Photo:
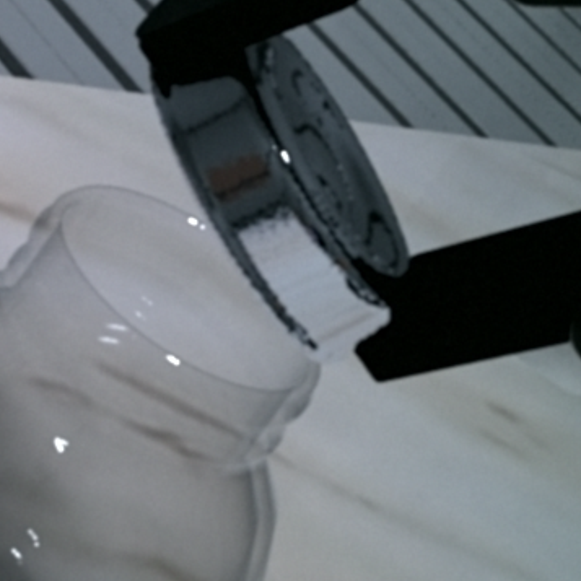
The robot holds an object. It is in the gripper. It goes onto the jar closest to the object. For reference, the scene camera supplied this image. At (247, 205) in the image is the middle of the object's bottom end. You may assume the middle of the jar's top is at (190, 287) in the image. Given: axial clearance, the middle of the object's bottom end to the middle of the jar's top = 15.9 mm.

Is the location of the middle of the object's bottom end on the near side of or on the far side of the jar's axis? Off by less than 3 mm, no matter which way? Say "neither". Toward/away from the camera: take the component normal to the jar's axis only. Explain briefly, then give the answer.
Leading end at (247, 205), jar at (190, 287)
Gap along the axis ≈ 15.9 mm
Pushed straight on, it lands at (189, 286)
Its miss has a component of 0.2 px to the near side
Scale that way ≈ 2.81 px/mm
Offset = 0.2 / 2.81 = 0.1 mm
Answer: neither
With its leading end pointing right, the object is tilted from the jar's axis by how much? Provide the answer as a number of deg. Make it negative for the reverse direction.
-24
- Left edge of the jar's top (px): (58, 193)
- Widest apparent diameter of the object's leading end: 365 px
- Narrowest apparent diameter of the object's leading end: 86 px
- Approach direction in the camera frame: [-0.51, 0.73, 0.46]
